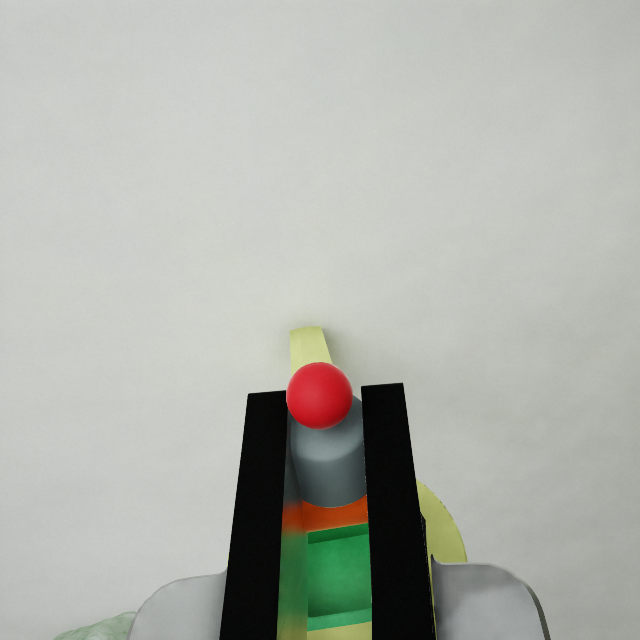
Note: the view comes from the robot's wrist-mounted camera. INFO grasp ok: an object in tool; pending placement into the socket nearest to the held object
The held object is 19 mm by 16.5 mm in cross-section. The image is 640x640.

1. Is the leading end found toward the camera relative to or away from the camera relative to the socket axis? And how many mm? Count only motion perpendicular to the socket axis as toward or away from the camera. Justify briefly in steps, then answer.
Leading end at (338, 491), socket at (345, 556)
Gap along the axis ≈ 23.9 mm
Pushed straight in, it lands at (344, 555)
Its miss has a component of 1.7 px away from the camera
Scale that way ≈ 4.73 px/mm
Offset = 1.7 / 4.73 = 0.4 mm
Answer: away, 0.4 mm
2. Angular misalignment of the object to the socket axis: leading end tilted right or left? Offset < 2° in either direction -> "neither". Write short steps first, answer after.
Leading end at (338, 491)
30 mm back along its center line: (315, 376)
If it were straight, that would be at (326, 375)
The difference has a component of 11.3 px left
At about 6.98 px/mm, that's 11.3 / 6.98 = 1.6 mm
Its rear end leans asin(1.6 / 30) = 3° that way, so its leading end points right
Answer: right
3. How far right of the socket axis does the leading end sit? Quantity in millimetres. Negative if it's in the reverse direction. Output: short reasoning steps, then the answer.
Leading end at (338, 491), socket at (345, 556)
Gap along the axis ≈ 23.9 mm
Pushed straight in, it lands at (344, 555)
Its miss has a component of 0.5 px left
Scale that way ≈ 4.85 px/mm
Offset = 0.5 / 4.85 = 0.1 mm
Answer: -0.1
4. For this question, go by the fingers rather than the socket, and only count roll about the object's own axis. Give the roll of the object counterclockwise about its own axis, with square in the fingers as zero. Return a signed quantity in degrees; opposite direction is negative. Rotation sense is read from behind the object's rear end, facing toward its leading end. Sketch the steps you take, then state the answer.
Across its leading end, its midline runs from (288, 499) to (388, 483)
Square in the fingers, that would run from (288, 494) to (389, 487)
So it's rolled about 6° counterclockwise
Answer: +6
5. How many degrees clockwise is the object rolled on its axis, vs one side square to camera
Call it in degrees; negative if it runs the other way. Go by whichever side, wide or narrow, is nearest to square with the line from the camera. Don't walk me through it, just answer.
+3
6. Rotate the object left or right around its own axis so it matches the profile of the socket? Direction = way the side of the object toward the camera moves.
right
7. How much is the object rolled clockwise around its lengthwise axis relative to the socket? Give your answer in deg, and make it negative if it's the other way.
+2
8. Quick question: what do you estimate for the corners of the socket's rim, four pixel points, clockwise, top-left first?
(282, 518), (390, 500), (416, 600), (292, 621)
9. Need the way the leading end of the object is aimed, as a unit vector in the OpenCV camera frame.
[0.13, 0.75, 0.65]
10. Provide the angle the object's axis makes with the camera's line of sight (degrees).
32°
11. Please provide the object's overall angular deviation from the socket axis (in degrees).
3°
